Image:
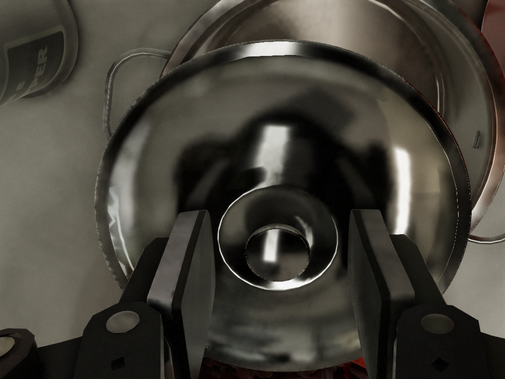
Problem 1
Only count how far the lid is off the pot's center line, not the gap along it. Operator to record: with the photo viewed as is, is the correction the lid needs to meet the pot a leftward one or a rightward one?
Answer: Rightward
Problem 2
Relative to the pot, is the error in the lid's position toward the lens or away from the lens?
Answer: Away from the lens
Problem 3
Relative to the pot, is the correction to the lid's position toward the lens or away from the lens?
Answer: Toward the lens
